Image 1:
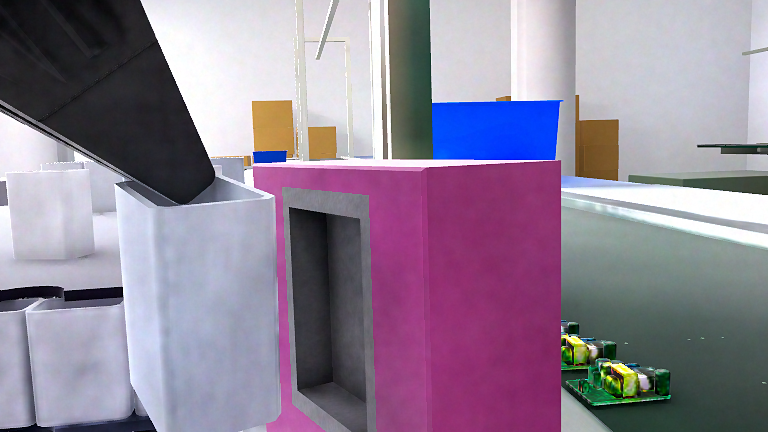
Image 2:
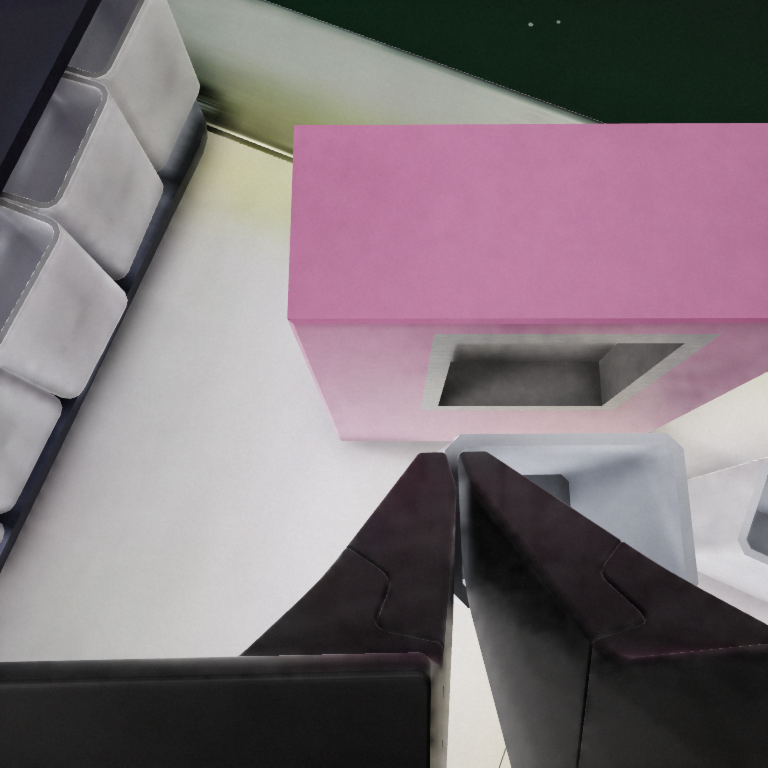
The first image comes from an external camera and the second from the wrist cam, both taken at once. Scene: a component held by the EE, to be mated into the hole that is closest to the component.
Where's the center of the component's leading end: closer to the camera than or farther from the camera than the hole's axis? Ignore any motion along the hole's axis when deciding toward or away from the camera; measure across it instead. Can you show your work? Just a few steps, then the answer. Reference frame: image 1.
Image 1: leading end at (250, 287), hole at (324, 315)
Image 2: leading end at (520, 453), hole at (540, 379)
Let g be the gap along the axis, d the offset away from image 1's camera, and s the offset downward in image 1
s ≈ -9.0 mm
In image 1 it looks 15.7 mm out along the axis: 0.91 g + 0.42 d + 0.01 s = 15.7
In image 2 it looks -4.2 mm across the axis (right is positive): -1.0 d + 0.05 s = -4.2
Solving: g = 15.6 mm, d = 3.8 mm
Final answer: farther
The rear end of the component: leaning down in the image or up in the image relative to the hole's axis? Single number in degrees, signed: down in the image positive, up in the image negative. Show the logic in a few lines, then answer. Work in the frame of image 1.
Leading end at (250, 287)
20 mm back along its center line: (160, 303)
If it were straight, that would be at (159, 300)
The difference has a component of 2.7 px down in the image
At about 4.74 px/mm, that's 2.7 / 4.74 = 0.6 mm
Its rear end leans asin(0.6 / 20) = 2° that way, so its leading end points up in the image
Final answer: 2
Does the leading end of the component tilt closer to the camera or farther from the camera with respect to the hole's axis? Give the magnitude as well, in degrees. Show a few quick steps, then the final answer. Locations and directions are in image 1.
Leading end at (250, 287)
20 mm back along its center line: (160, 303)
If it were straight, that would be at (159, 300)
The difference has a component of 0.3 px closer to the camera
At about 0.97 px/mm, that's 0.3 / 0.97 = 0.3 mm
Its rear end leans asin(0.3 / 20) = 1° that way, so its leading end points farther from the camera
Final answer: farther, 1°
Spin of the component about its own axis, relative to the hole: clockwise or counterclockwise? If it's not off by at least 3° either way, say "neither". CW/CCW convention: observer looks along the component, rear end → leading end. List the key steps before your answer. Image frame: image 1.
Across its leading end, its midline runs from (246, 184) to (253, 383)
Matched to the hole, that would run from (242, 183) to (258, 387)
So it's rolled about 6° clockwise
Final answer: clockwise
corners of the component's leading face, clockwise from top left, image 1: (220, 174), (278, 196), (284, 415), (228, 357)
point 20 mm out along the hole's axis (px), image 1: (242, 329)
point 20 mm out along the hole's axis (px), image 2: (546, 482)
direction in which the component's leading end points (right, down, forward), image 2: [-0.02, -0.98, 0.22]
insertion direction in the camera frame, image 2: [0.00, -0.97, 0.24]
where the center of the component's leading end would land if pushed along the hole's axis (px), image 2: (517, 369)
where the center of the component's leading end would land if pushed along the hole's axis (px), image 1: (312, 278)
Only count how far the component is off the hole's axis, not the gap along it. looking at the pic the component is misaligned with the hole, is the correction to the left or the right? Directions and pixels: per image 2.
to the right
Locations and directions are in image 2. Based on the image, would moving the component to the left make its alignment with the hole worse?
Yes
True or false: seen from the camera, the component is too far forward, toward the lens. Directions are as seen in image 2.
True
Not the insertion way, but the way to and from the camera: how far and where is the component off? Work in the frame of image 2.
8.7 mm too close to the camera
